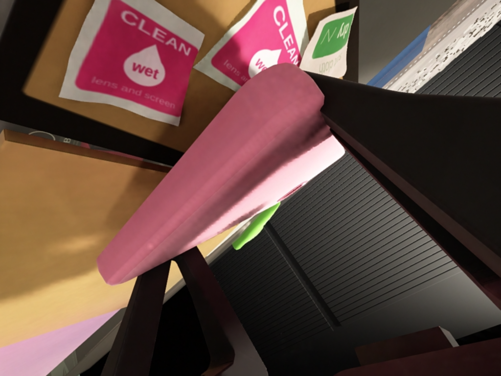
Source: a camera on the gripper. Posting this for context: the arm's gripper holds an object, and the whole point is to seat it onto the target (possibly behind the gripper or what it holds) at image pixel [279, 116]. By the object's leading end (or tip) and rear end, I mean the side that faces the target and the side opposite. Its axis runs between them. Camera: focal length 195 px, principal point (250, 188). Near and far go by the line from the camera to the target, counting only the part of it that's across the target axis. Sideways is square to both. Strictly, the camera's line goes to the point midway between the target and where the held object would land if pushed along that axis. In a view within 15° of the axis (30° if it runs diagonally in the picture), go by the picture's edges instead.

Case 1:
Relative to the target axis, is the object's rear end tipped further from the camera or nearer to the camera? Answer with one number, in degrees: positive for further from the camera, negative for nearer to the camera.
10.3

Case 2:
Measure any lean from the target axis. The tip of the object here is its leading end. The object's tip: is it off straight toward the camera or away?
Toward, by 10.3°.

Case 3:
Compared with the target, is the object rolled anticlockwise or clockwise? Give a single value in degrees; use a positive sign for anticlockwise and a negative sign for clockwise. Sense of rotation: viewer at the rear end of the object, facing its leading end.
6.9

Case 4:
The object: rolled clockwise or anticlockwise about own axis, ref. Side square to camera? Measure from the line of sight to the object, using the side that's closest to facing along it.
anticlockwise

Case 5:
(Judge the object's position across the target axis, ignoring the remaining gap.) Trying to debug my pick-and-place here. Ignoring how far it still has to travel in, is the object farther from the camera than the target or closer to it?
Farther

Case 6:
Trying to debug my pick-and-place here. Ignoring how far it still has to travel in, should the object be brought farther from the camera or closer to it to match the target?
Closer

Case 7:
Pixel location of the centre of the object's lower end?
(269, 177)

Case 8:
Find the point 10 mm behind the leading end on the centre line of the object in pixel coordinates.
(279, 191)

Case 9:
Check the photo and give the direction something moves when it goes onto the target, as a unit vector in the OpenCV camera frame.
[-0.53, -0.76, 0.38]

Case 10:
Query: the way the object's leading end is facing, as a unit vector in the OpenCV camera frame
[-0.56, -0.81, 0.20]

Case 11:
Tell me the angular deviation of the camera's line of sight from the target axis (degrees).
57.7

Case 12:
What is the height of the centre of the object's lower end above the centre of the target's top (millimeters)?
19.8

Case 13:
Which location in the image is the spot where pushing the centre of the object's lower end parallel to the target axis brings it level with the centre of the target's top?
(251, 154)

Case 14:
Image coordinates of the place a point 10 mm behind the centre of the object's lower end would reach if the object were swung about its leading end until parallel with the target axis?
(279, 190)

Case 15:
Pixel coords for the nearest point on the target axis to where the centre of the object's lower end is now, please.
(301, 140)

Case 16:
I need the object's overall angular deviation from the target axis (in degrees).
10.7
